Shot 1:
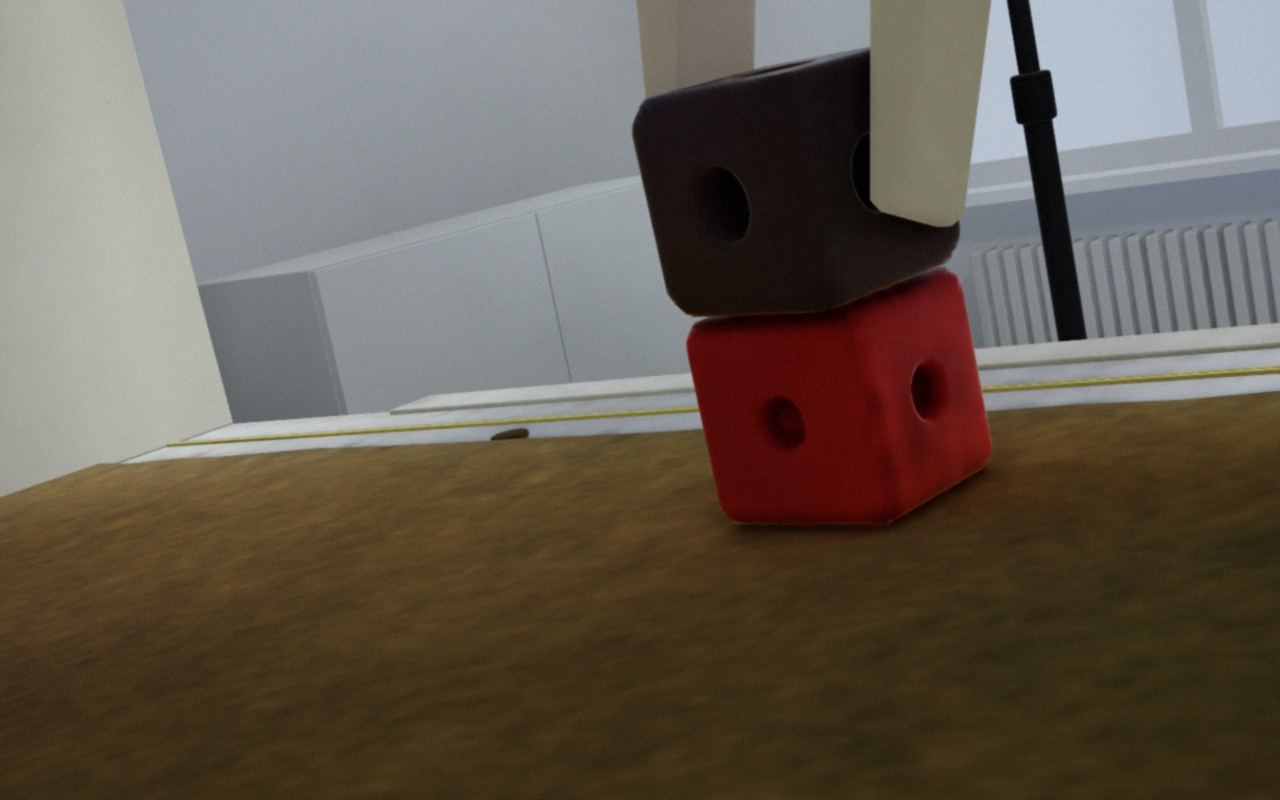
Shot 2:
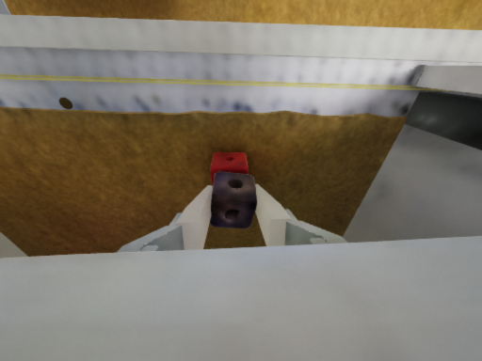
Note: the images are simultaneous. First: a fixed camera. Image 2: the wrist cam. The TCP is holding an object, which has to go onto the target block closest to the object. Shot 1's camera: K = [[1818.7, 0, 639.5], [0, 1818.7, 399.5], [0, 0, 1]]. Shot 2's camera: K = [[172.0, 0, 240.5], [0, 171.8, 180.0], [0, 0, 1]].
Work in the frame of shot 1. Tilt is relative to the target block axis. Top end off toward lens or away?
toward
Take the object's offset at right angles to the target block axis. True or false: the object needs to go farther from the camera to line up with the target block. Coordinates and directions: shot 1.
True
